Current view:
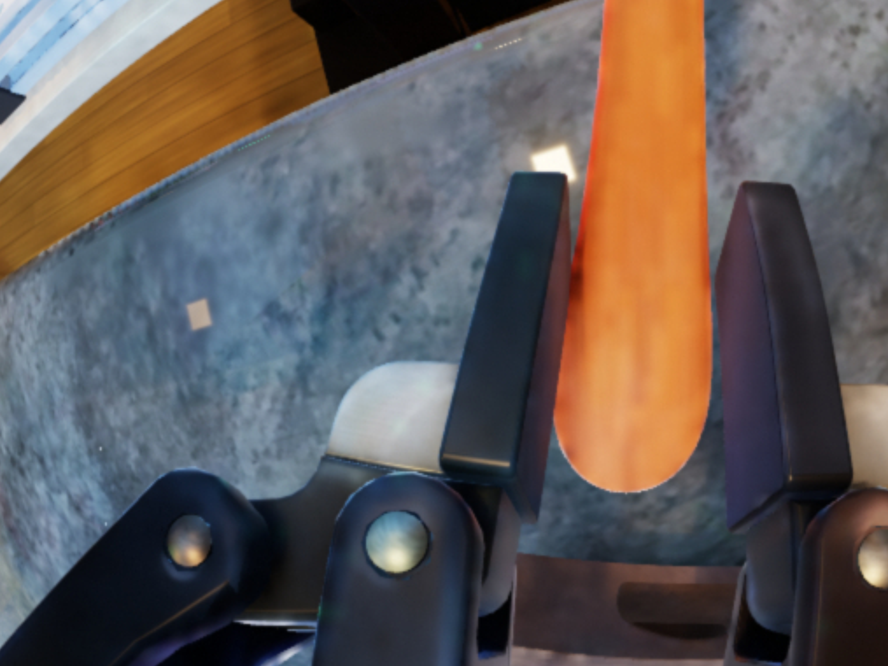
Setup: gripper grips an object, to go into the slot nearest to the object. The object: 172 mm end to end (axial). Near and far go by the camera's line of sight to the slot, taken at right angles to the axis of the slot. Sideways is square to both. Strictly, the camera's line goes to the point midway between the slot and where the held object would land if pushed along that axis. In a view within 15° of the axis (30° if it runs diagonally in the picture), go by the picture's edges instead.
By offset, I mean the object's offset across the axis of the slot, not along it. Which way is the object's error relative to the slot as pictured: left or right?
Left
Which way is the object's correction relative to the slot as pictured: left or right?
Right
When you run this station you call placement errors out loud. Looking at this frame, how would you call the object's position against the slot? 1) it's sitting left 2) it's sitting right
1
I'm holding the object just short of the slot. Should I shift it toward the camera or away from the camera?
I should shift it toward the camera.
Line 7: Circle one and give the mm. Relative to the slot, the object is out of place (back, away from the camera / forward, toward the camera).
Back, away from the camera, 3.7 mm
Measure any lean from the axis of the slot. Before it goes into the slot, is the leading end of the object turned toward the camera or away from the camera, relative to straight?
toward
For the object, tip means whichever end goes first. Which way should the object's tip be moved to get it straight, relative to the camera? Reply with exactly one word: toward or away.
away
